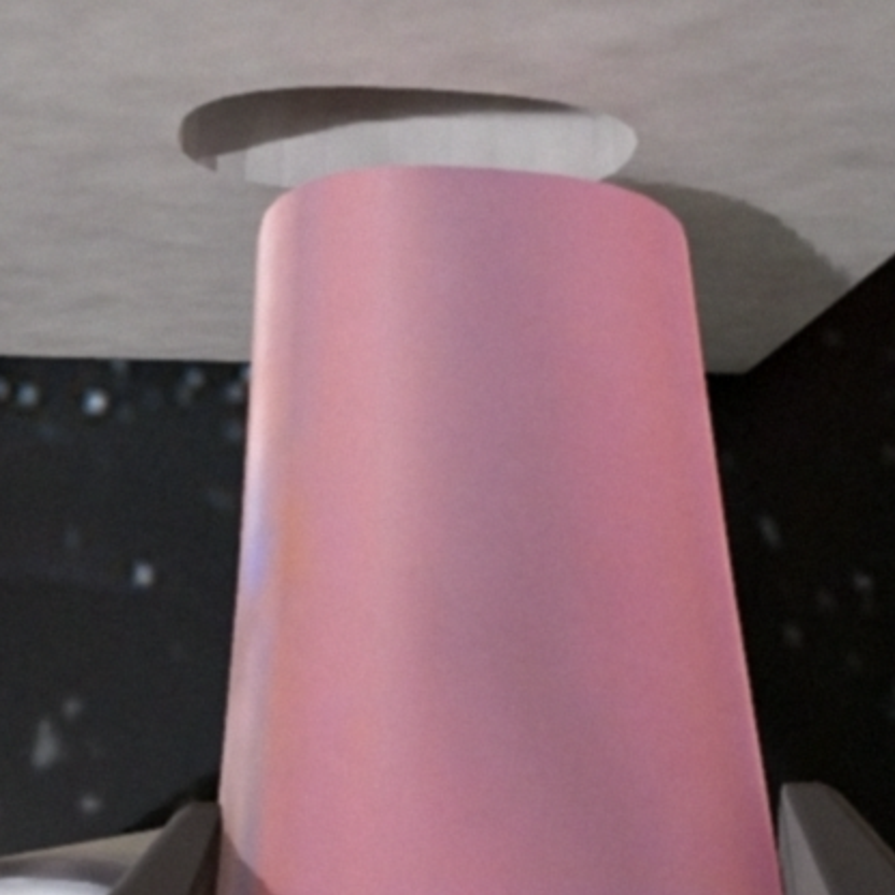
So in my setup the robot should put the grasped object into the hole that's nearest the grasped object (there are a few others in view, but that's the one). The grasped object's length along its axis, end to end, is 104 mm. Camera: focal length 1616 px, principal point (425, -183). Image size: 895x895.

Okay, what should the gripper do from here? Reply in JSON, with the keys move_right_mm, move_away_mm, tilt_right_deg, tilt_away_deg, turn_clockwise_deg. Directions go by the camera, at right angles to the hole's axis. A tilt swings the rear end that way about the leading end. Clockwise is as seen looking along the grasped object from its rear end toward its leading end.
{"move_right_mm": -5.4, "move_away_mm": 4.5, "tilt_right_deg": -1, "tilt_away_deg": 17, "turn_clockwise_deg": 0}
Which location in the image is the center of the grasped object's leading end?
(471, 251)
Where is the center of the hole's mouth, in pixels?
(407, 146)
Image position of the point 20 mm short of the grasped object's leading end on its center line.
(480, 493)
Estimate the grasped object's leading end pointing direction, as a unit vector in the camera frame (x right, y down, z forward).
[-0.01, -0.67, 0.74]
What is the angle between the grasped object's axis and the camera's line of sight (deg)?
57
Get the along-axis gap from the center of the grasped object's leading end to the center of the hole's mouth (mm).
10.3
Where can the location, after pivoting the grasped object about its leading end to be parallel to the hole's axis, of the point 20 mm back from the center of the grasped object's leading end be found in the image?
(474, 518)
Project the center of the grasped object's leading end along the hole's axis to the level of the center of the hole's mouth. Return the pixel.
(470, 128)
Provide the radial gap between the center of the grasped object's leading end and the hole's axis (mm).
7.0
